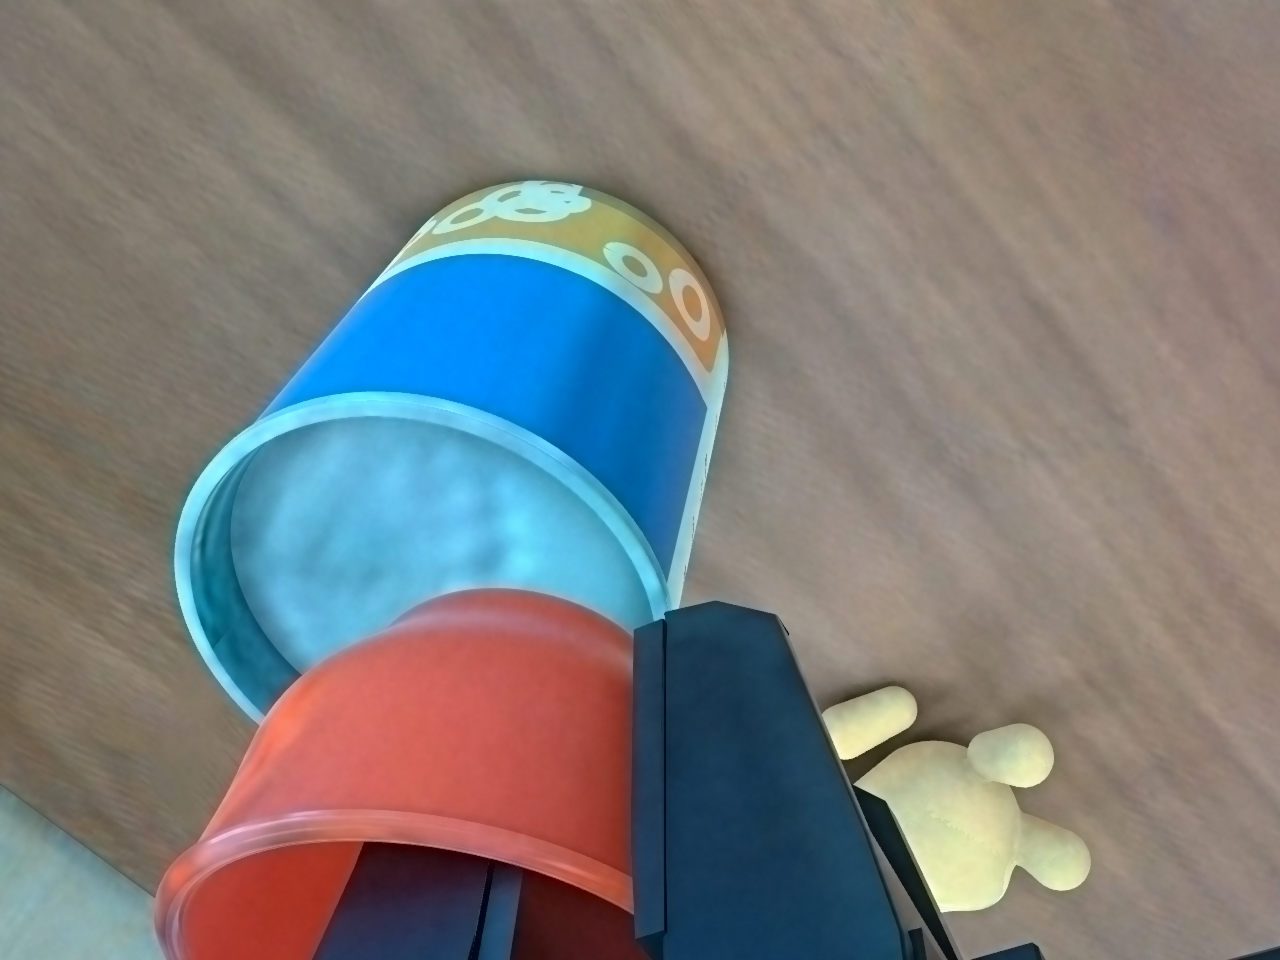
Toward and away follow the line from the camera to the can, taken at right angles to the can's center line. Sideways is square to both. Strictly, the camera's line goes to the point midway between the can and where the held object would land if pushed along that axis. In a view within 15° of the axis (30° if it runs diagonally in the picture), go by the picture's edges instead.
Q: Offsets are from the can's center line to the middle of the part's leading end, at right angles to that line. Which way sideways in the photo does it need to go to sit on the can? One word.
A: left

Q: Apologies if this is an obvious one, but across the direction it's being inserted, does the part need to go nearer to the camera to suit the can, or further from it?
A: further

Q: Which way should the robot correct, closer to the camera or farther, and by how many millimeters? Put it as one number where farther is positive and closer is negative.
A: +24.1 mm

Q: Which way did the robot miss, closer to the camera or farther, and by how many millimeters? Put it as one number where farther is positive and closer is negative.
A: -24.1 mm

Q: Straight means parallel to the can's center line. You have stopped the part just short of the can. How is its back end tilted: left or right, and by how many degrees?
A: Right, 5°

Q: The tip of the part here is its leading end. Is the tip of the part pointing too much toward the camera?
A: Yes
